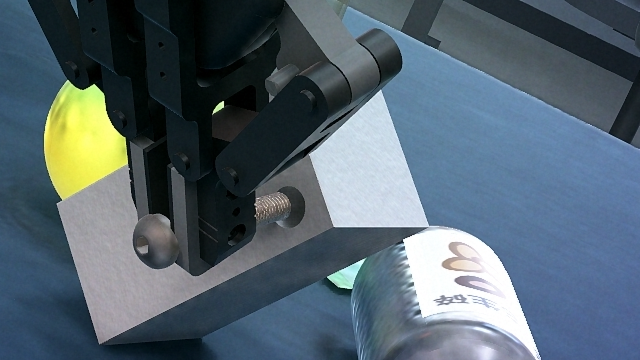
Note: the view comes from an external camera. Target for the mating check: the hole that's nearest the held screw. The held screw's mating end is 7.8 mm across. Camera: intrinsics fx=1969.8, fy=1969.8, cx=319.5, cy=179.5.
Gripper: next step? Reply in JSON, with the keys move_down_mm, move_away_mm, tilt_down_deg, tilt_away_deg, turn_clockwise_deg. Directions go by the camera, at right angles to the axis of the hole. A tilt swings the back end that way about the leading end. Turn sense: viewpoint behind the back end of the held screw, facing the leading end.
{"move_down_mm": 0.6, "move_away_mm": -0.4, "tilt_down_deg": -12, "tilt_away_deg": -7, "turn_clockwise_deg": 0}
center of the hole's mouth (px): (288, 207)
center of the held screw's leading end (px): (282, 205)
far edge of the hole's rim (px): (271, 207)
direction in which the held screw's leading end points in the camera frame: [0.66, -0.19, 0.72]
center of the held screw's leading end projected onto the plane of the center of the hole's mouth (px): (287, 205)
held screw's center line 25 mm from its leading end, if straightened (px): (228, 204)
